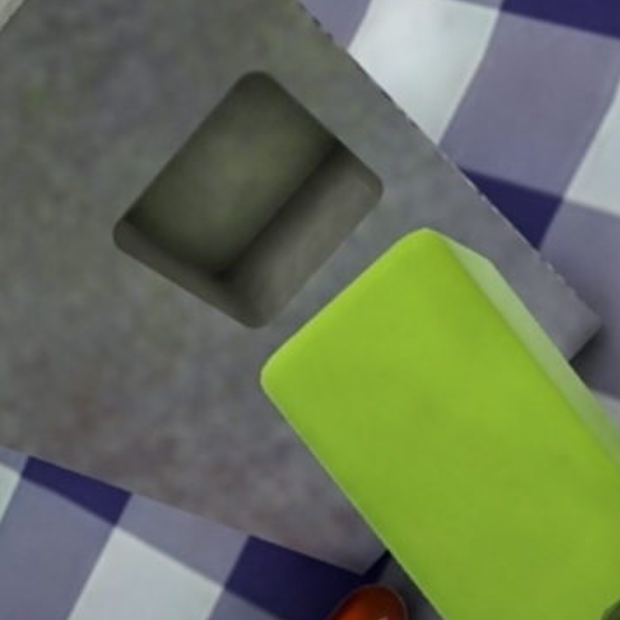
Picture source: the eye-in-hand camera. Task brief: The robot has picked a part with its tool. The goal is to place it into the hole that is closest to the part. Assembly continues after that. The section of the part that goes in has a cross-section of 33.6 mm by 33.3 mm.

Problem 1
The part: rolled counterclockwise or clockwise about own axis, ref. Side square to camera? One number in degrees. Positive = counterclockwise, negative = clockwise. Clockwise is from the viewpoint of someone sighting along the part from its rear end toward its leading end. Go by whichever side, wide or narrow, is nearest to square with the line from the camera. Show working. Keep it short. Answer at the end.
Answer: Across its leading end, its midline runs from (295, 376) to (453, 236)
Square to the camera, that would run from (287, 373) to (458, 242)
So it's rolled about 13° counterclockwise
Answer: 13

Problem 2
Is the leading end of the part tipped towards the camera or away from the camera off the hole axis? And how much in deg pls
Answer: 26 degrees towards

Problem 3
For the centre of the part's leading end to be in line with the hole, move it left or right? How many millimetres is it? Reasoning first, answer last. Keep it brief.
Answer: Leading end at (373, 308), hole at (257, 211)
Gap along the axis ≈ 28.3 mm
Pushed straight in, it lands at (283, 202)
Its miss has a component of 25.8 px right
Scale that way ≈ 6.28 px/mm
Offset = 25.8 / 6.28 = 4.1 mm
Answer: 4.1 mm left

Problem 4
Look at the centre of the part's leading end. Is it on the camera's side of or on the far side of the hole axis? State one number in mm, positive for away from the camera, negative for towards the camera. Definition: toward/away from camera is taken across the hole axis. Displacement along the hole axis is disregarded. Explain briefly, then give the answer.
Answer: Leading end at (373, 308), hole at (257, 211)
Gap along the axis ≈ 28.3 mm
Pushed straight in, it lands at (283, 202)
Its miss has a component of 9.8 px away from the camera
Scale that way ≈ 5.3 px/mm
Offset = 9.8 / 5.3 = 1.8 mm
Answer: 1.8

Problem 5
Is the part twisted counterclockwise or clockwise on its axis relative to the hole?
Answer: Counterclockwise
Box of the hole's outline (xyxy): [101, 60, 391, 334]
